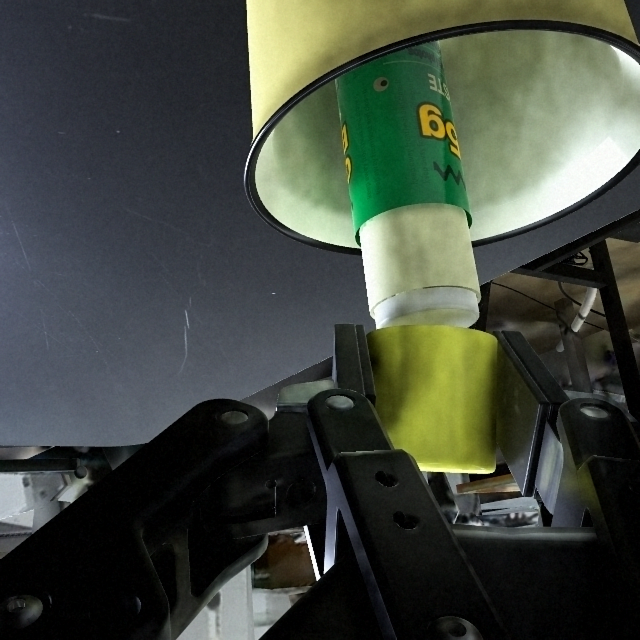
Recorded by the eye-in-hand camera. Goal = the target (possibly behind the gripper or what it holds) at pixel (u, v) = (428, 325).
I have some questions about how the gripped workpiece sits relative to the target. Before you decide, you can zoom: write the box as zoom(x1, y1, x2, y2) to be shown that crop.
zoom(280, 180, 600, 500)
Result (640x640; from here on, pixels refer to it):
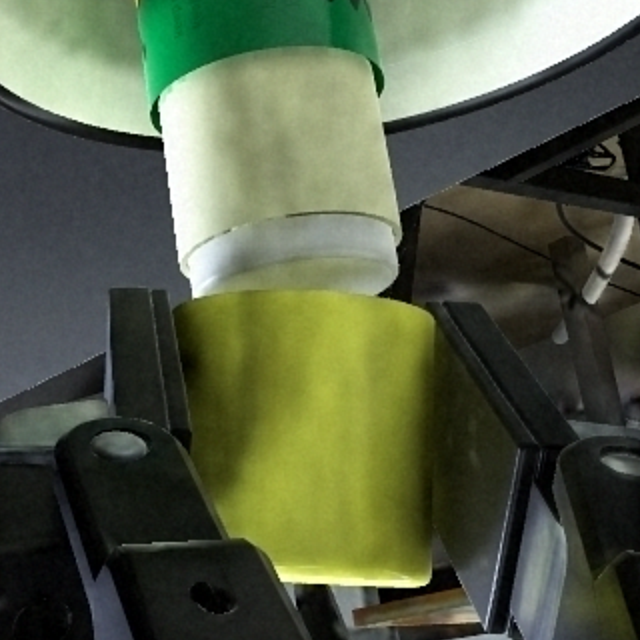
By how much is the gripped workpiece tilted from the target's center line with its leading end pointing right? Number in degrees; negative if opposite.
10
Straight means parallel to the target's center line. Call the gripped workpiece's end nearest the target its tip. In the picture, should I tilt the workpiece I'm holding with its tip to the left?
Yes
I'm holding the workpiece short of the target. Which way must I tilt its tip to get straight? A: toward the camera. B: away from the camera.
B
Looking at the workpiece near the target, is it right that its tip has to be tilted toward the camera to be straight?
No
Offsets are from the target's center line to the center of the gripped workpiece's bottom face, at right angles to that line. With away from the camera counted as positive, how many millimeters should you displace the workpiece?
5 mm
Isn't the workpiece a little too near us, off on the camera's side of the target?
Yes
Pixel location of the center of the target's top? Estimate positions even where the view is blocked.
(296, 291)
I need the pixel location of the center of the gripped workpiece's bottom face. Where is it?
(301, 318)
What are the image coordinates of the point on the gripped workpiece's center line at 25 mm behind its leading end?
(295, 535)
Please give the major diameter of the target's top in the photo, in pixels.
208 px
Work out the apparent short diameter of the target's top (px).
61 px
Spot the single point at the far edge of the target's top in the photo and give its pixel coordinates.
(300, 320)
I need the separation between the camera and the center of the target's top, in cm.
17.5 cm
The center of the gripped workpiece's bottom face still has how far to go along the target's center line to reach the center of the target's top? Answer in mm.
5 mm
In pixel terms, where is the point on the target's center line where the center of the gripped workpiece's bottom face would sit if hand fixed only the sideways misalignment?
(301, 329)
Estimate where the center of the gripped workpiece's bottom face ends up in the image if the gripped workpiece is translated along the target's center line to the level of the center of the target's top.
(295, 279)
